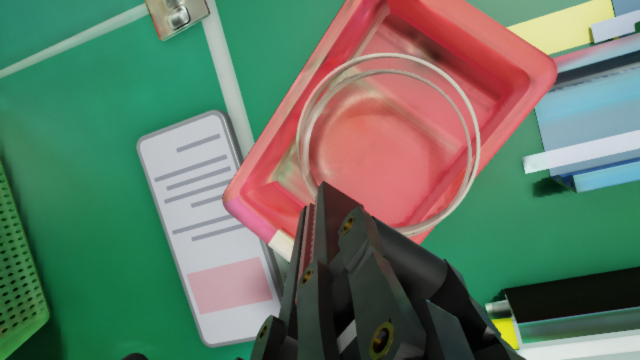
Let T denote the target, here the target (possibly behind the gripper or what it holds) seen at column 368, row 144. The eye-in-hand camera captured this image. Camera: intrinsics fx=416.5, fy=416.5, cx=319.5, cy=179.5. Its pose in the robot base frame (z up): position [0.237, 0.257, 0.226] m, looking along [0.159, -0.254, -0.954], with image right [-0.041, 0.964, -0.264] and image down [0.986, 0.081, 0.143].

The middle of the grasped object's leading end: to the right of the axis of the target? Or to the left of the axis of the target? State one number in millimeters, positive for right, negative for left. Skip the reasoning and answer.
9
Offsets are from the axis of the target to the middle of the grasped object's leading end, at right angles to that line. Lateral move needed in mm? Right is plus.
-9 mm
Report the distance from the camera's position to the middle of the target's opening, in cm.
20.3 cm
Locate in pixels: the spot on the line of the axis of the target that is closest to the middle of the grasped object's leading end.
(364,145)
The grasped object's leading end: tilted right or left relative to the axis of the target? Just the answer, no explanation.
right
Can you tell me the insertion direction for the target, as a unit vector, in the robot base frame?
[0.00, 0.00, -1.00]
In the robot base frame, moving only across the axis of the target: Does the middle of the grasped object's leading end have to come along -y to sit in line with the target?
yes
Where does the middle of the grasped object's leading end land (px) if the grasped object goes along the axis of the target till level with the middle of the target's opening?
(387,150)
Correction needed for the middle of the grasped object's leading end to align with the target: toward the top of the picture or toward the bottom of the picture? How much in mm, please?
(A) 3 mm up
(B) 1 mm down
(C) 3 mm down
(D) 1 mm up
A
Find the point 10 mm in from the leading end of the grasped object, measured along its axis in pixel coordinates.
(380,155)
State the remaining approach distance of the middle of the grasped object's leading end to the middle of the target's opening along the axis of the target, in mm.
Unclear from nearly end-on: roughly 7 to 28 mm. A look from the side would help.
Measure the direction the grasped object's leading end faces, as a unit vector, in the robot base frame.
[-0.05, 0.06, -1.00]
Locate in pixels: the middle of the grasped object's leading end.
(384,152)
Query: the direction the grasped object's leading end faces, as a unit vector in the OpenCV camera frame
[0.32, -0.19, 0.93]
